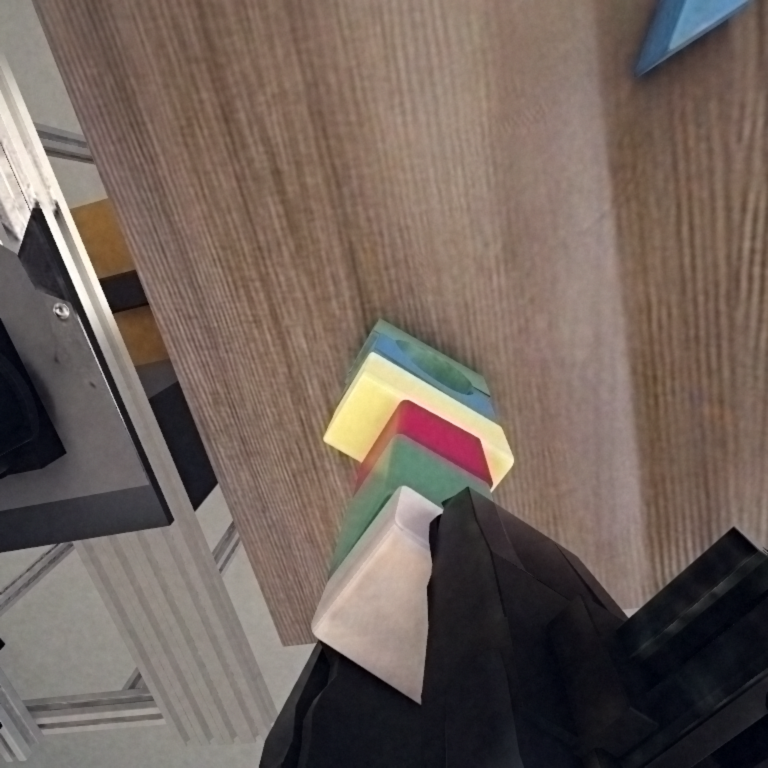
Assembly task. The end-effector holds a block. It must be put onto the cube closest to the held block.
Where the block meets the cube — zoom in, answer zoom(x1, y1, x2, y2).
zoom(240, 398, 610, 768)
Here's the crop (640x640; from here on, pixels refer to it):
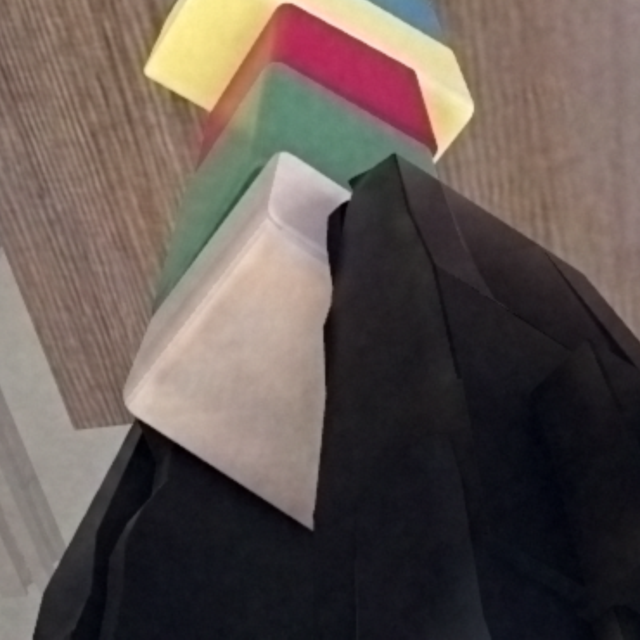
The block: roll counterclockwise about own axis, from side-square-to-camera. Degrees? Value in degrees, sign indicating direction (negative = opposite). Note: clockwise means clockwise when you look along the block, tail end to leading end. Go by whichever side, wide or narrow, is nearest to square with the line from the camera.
-29
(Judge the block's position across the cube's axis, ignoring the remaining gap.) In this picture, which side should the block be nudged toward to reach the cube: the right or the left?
It should be nudged toward the left.
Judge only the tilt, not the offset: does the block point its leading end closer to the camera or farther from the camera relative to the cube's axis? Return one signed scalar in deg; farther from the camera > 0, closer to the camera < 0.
4
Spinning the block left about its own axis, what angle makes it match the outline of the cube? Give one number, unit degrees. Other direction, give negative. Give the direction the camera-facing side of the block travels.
2
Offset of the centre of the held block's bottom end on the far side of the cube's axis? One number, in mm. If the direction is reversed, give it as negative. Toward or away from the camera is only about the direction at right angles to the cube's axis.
-2.7
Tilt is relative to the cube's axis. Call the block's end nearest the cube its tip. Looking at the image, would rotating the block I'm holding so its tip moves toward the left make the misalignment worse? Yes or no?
No
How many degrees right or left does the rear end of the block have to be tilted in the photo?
4° right.
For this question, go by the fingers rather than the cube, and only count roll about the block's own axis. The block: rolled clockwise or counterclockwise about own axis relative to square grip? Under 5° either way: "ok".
ok
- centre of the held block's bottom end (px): [320, 301]
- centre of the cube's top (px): [301, 301]
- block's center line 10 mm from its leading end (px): [314, 362]
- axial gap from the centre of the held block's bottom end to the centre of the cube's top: 3.0 mm
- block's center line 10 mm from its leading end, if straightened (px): [320, 368]
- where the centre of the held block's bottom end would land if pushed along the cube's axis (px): [320, 284]
